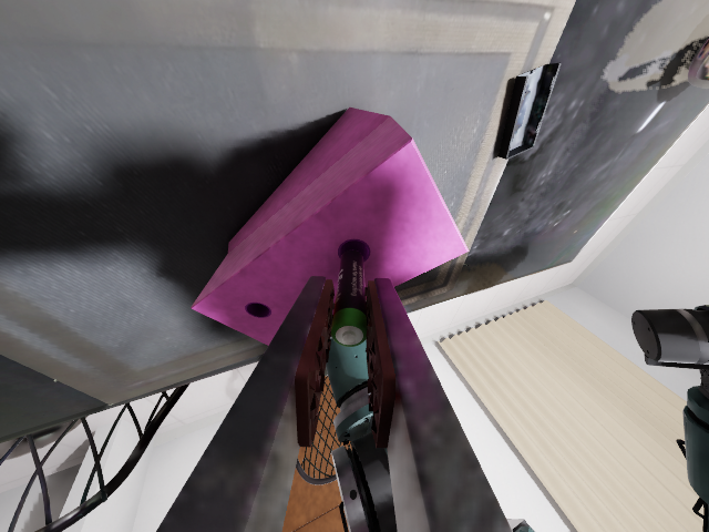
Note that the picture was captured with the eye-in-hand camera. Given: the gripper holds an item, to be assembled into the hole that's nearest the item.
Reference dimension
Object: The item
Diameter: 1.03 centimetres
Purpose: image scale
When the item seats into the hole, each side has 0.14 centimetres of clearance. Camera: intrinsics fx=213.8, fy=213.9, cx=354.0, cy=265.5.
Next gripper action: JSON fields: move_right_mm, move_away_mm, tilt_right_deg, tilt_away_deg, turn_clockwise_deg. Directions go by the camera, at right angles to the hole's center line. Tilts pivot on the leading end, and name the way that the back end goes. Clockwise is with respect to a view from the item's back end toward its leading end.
{"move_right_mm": 1.0, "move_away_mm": -1.6, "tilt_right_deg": 1, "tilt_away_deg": 11, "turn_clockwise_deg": 0}
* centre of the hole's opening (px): x=354, y=252
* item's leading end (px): x=352, y=259
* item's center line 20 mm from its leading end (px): x=351, y=285
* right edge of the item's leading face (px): x=363, y=259
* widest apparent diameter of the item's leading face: 23 px
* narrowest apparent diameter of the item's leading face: 20 px
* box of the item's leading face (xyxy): [340, 249, 363, 269]
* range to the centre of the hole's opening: 9.7 cm
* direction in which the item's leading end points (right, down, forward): [0.01, -0.51, 0.86]
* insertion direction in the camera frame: [-0.01, -0.66, 0.75]
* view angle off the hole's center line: 38°
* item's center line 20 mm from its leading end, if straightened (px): x=352, y=293
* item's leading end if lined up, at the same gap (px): x=354, y=256
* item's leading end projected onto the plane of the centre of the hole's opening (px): x=352, y=255
